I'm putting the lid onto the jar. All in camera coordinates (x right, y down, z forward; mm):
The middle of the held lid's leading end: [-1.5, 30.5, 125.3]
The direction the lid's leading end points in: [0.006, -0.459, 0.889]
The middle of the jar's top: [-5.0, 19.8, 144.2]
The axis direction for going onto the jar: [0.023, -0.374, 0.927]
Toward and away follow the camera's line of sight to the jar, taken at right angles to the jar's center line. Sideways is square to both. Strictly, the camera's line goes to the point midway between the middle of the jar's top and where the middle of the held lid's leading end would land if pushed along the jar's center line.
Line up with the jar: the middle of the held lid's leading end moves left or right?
Left
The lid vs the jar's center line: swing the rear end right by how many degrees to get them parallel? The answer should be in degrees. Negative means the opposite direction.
-1
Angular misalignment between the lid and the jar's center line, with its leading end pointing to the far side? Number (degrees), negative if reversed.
-5
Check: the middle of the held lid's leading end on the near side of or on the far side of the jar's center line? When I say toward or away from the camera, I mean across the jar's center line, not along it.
Far side
